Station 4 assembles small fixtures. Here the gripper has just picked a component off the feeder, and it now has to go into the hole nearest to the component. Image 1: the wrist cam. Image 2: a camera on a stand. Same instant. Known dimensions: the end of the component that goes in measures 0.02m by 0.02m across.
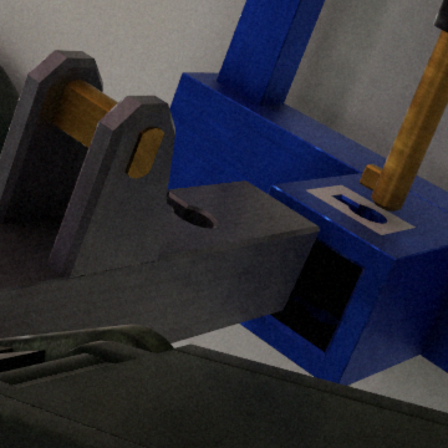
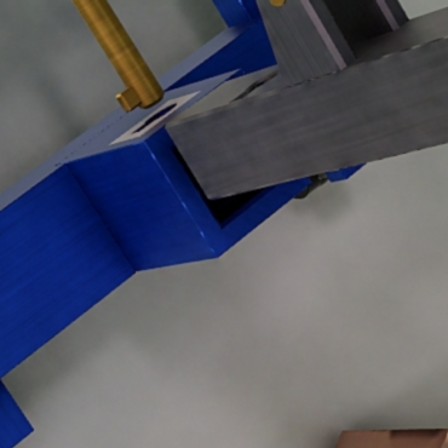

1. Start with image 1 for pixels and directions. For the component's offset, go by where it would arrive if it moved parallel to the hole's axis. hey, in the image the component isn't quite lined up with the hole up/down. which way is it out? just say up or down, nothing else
up
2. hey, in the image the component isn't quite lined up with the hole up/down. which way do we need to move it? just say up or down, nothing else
down
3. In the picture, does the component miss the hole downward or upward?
It misses upward in the picture.
